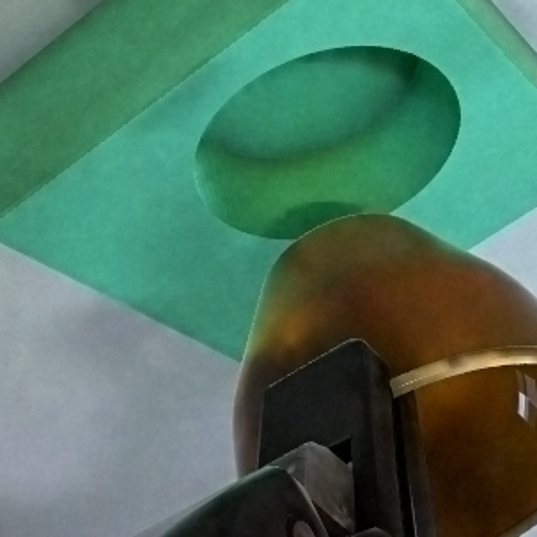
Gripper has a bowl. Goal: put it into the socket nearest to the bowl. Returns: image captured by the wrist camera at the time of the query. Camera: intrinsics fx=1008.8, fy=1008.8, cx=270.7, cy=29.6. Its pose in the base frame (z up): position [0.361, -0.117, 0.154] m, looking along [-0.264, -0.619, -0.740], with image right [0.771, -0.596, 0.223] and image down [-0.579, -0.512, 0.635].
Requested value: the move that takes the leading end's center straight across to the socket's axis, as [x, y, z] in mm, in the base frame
[5.6, -3.3, 0.0]
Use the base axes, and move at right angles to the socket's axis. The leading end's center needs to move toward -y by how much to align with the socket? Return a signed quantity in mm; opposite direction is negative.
+3.3
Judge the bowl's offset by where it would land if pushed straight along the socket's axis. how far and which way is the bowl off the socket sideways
6.5 mm left
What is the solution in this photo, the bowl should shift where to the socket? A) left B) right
B
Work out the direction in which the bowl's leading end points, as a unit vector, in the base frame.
[-0.09, 0.00, -1.00]
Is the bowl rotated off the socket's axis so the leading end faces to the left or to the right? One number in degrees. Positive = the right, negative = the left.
-5
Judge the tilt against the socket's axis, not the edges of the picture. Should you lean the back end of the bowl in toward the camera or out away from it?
away
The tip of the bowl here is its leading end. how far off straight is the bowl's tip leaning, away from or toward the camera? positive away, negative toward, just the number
+2°
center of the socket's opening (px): (329, 150)
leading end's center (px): (342, 270)
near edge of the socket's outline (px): (298, 57)
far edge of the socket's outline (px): (356, 228)
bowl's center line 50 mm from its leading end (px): (438, 482)
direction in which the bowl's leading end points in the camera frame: [-0.29, -0.58, 0.76]
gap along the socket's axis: 33.5 mm
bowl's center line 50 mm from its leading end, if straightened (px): (418, 494)
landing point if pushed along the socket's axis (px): (303, 157)
